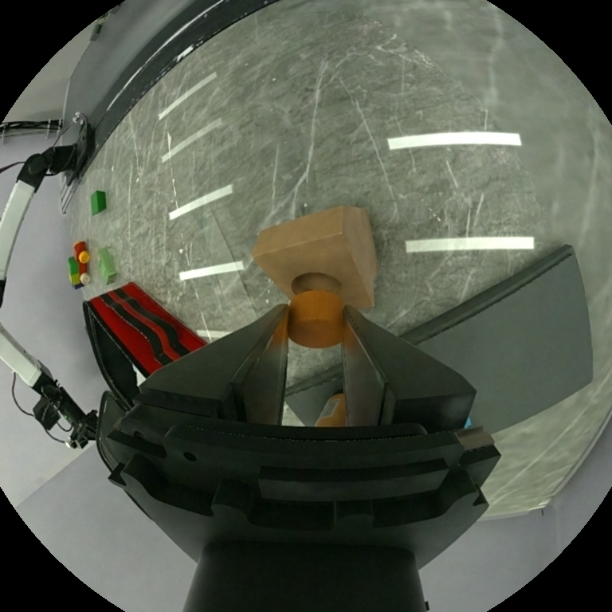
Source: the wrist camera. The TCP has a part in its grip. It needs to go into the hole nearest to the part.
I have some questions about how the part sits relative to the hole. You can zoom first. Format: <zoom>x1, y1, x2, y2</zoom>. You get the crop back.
<zoom>260, 240, 400, 380</zoom>
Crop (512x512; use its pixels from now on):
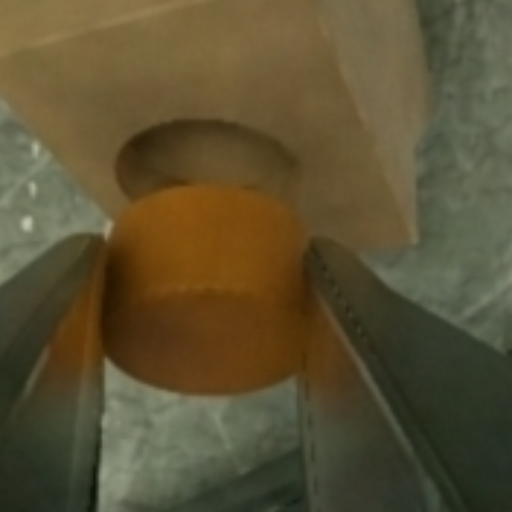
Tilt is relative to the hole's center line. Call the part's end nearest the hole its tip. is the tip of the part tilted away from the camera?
yes
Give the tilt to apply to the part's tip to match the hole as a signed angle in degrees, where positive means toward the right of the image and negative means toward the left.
+4°
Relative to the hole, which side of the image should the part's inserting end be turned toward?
Right
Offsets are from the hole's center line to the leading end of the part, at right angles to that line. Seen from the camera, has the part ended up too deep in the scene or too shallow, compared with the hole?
Too shallow
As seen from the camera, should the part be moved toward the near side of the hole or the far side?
far
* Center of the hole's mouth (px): [209, 180]
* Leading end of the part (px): [210, 252]
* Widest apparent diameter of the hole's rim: 193 px
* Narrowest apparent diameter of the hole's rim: 112 px
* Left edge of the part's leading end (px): [106, 246]
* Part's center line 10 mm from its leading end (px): [208, 314]
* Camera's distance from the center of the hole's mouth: 13.5 cm
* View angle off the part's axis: 54°
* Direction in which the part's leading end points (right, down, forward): [0.05, -0.80, 0.60]
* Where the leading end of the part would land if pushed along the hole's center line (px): [221, 157]
